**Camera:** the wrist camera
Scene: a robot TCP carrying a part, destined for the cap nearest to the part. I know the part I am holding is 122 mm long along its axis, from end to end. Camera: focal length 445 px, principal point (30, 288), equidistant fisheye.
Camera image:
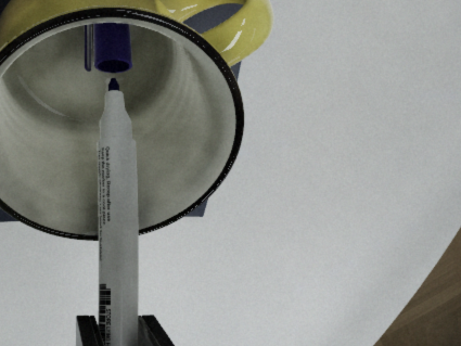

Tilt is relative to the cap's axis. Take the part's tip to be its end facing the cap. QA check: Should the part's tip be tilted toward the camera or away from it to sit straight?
The tip should be tilted 6° toward the camera.
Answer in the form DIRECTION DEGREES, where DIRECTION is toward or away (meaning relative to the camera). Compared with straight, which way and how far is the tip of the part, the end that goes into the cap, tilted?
away 6
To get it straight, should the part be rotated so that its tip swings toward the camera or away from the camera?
Toward the camera
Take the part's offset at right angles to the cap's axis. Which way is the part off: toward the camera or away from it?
Toward the camera, 2 mm.
